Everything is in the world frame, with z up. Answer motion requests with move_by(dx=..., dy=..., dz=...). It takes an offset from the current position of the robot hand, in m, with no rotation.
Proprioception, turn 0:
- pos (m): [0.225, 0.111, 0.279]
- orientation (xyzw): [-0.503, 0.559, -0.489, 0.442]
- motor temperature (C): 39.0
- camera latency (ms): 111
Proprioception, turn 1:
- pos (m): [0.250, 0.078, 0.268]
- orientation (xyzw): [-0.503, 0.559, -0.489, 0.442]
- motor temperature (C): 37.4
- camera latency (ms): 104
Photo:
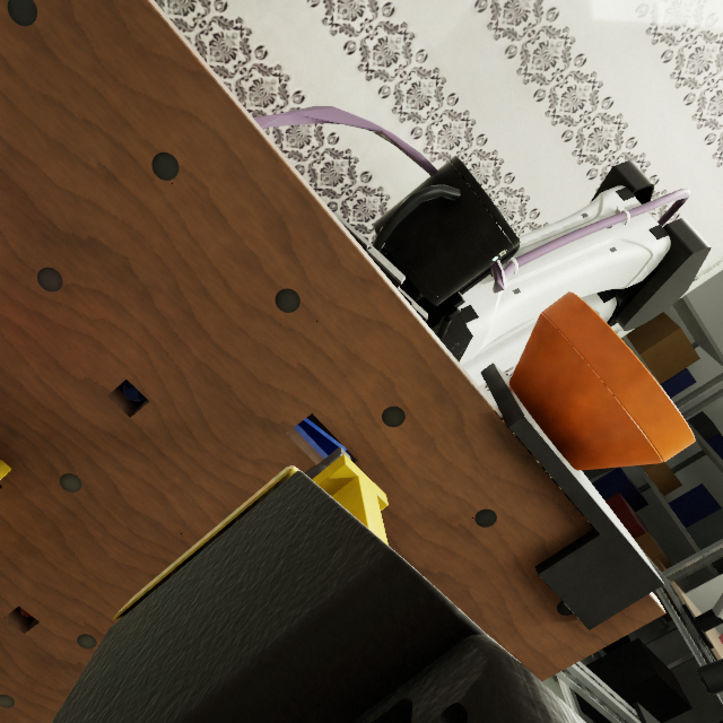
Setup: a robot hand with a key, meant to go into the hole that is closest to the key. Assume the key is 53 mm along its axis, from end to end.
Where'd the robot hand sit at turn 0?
[0.225, 0.111, 0.279]
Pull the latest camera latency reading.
104 ms
